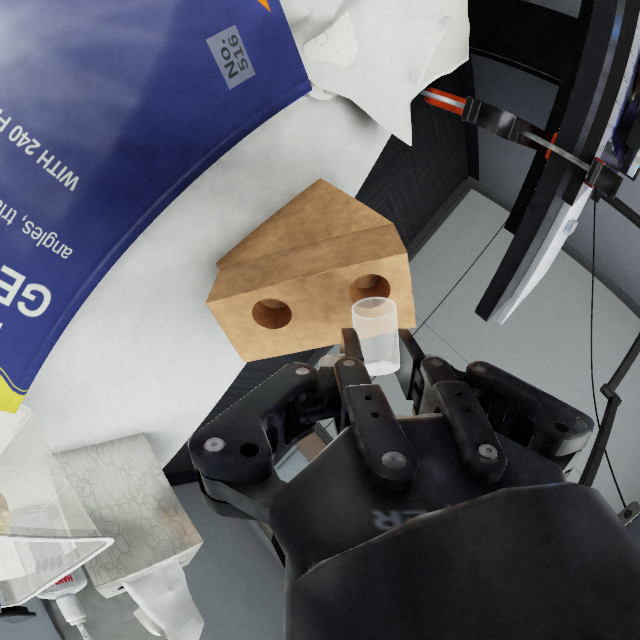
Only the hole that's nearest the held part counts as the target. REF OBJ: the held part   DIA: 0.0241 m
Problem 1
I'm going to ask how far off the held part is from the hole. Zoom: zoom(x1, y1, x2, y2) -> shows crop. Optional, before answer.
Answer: zoom(270, 260, 440, 430)
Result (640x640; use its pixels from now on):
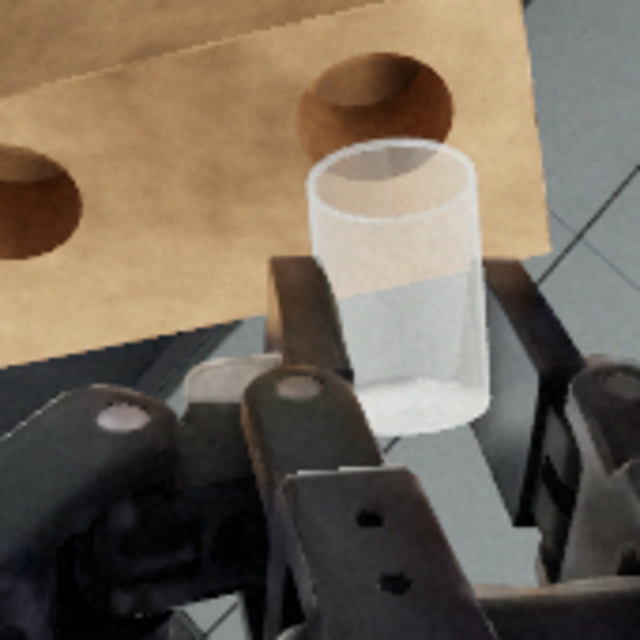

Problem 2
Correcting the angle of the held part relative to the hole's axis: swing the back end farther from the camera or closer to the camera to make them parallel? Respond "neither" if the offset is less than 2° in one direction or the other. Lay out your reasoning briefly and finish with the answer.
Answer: If it were straight, the held part would be seen about 40° from end-on
It's seen about 62° from end-on
Its back end leans 62 - 40 = 22° farther from the camera, so its leading end points closer to the camera
Answer: Closer

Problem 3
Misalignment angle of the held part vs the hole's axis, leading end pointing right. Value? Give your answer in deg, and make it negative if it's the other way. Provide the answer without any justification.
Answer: 7
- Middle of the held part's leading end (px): [391, 180]
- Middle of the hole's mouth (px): [375, 119]
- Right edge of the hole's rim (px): [453, 102]
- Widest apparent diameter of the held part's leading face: 169 px
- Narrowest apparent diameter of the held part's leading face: 81 px
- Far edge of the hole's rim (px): [388, 179]
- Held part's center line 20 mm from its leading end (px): [401, 311]
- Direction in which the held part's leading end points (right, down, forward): [0.01, -0.89, 0.45]
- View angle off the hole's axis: 38°
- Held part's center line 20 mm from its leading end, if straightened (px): [412, 278]
